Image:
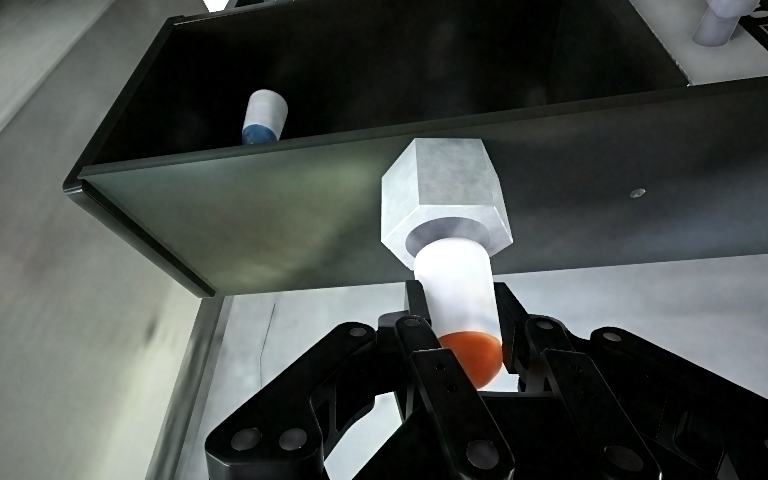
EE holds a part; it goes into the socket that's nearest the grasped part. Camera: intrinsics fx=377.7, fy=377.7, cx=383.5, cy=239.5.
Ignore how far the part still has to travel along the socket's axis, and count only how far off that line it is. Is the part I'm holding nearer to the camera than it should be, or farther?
It's farther than it should be.
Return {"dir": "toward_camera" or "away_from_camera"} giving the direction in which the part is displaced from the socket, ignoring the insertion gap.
{"dir": "away_from_camera"}
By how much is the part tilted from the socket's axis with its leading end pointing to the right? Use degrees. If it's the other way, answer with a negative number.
-1.6
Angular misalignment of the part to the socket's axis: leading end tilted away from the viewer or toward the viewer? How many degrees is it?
away, 8.0°
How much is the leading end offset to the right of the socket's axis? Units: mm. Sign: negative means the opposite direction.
0.4
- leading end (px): (450, 259)
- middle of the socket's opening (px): (447, 242)
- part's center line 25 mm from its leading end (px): (456, 304)
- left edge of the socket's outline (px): (405, 247)
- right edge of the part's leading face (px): (486, 255)
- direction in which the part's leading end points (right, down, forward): [0.00, -0.74, 0.68]
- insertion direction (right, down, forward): [0.00, -0.83, 0.56]
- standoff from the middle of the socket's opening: 6.3 mm
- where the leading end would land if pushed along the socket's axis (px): (448, 248)
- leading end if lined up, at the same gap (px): (448, 254)
